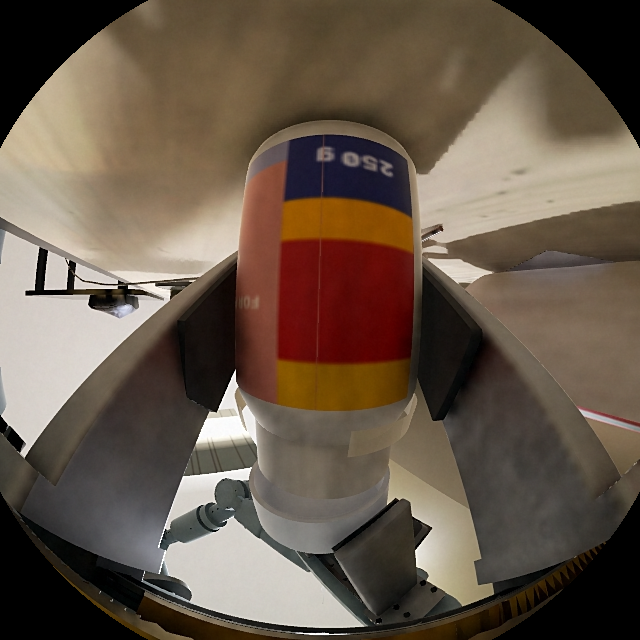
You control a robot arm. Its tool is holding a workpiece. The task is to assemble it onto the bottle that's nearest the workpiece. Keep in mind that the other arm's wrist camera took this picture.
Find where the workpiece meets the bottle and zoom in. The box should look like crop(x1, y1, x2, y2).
crop(210, 360, 440, 590)
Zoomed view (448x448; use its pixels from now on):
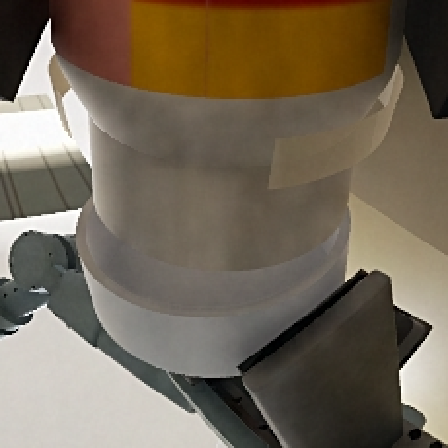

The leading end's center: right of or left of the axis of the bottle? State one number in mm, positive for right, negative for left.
-2

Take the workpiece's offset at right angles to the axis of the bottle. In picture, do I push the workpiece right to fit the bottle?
Yes

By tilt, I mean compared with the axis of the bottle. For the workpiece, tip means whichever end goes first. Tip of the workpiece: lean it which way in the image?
Right

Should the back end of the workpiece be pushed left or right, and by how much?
Left, 5.2°

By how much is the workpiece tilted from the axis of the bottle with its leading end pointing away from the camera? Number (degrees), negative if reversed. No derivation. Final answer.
-3.1

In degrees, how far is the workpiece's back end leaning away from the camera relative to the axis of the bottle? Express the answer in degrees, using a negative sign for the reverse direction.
+3.1

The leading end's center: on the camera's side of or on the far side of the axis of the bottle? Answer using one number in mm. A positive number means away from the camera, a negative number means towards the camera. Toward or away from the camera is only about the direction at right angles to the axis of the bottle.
+1

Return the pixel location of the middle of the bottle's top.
x=221, y=189

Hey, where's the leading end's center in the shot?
x=211, y=216

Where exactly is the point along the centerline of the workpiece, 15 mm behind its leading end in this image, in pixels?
x=216, y=268

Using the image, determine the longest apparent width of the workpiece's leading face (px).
275 px

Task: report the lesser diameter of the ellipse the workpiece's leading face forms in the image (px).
167 px

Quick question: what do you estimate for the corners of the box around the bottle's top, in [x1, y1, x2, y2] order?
[92, 135, 347, 271]

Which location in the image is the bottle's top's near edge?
x=218, y=272

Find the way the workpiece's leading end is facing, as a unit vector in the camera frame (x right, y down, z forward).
[-0.06, -0.99, -0.08]

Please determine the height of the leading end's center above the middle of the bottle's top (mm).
7 mm

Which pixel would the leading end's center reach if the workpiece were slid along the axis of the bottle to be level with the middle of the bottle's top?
x=212, y=187

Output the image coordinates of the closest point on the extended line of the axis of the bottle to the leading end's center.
x=219, y=218
